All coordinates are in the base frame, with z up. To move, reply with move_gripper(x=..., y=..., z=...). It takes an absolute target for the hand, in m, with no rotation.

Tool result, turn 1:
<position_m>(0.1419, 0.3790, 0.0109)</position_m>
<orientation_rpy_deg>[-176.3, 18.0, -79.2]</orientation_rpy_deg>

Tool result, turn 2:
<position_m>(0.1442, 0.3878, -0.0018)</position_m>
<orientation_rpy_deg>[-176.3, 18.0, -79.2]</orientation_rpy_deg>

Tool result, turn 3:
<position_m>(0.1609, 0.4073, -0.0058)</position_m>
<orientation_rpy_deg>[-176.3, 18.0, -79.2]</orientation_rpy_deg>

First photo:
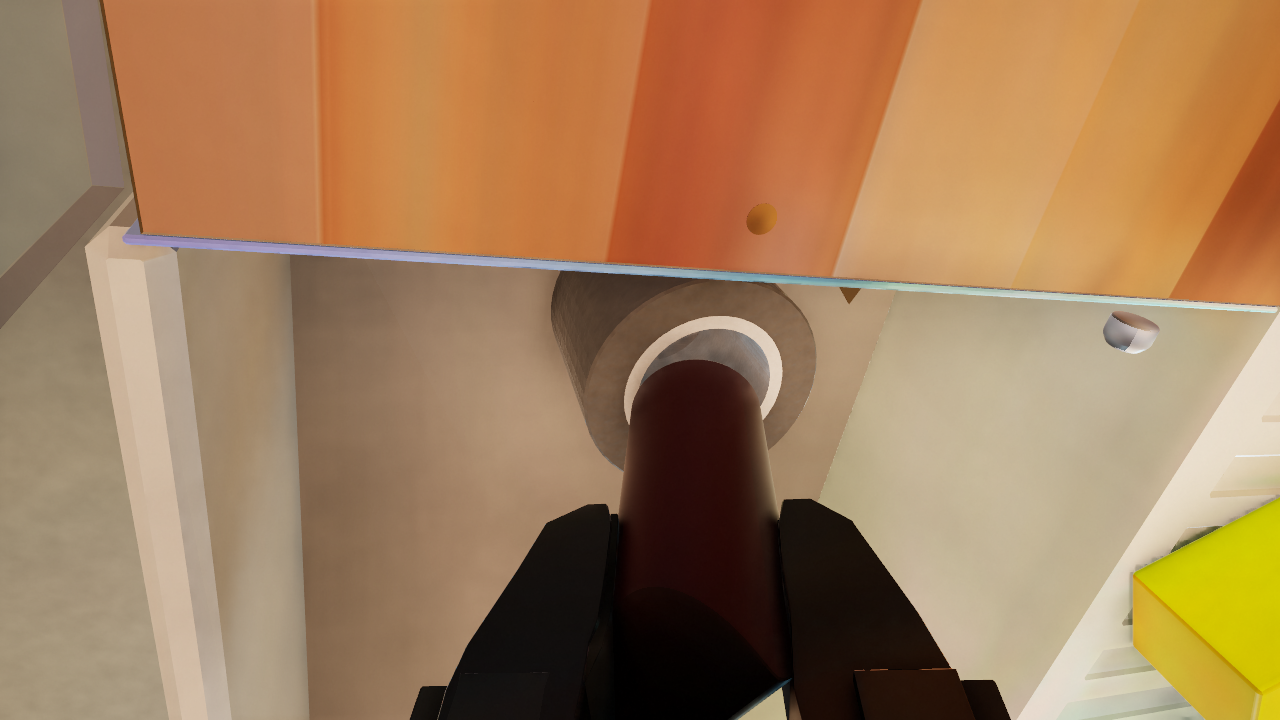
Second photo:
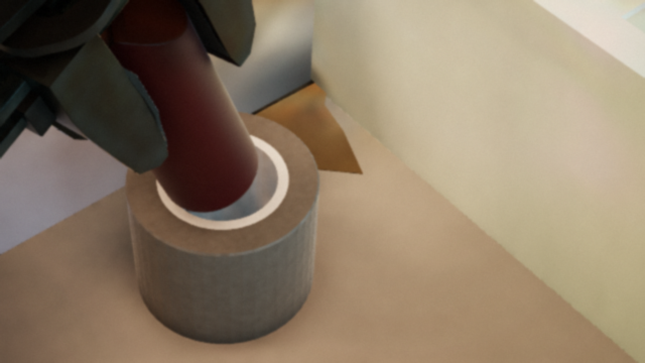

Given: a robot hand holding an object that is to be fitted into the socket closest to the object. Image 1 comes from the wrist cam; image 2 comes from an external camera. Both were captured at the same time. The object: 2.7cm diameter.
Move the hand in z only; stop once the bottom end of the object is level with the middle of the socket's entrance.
move_gripper(x=0.1609, y=0.4073, z=-0.0137)
